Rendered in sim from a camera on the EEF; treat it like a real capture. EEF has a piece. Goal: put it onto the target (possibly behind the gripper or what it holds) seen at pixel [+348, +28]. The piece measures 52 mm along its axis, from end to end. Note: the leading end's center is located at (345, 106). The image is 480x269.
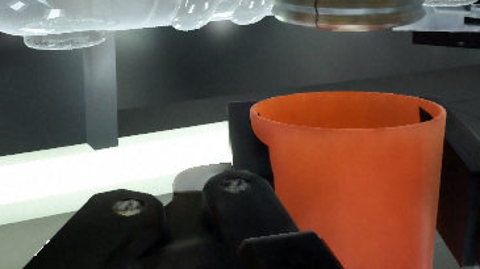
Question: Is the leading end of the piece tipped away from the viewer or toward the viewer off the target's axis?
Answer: Away
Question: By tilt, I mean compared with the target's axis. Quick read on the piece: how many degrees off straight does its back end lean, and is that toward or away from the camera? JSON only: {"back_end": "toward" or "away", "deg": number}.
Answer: {"back_end": "toward", "deg": 4}
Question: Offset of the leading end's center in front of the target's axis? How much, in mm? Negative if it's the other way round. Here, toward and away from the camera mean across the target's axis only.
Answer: -2
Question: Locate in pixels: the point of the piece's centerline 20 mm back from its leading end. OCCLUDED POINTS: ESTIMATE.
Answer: (347, 197)
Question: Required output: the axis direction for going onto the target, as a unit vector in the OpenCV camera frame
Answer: [-0.02, -0.99, -0.17]
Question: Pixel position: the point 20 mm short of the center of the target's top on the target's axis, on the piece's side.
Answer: (346, 121)
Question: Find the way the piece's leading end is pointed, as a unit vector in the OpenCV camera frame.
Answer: [-0.05, -1.00, -0.08]
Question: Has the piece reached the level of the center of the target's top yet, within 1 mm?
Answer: No
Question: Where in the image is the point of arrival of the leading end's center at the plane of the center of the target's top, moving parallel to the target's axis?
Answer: (346, 26)
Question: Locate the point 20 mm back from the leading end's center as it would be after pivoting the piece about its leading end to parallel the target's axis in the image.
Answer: (343, 194)
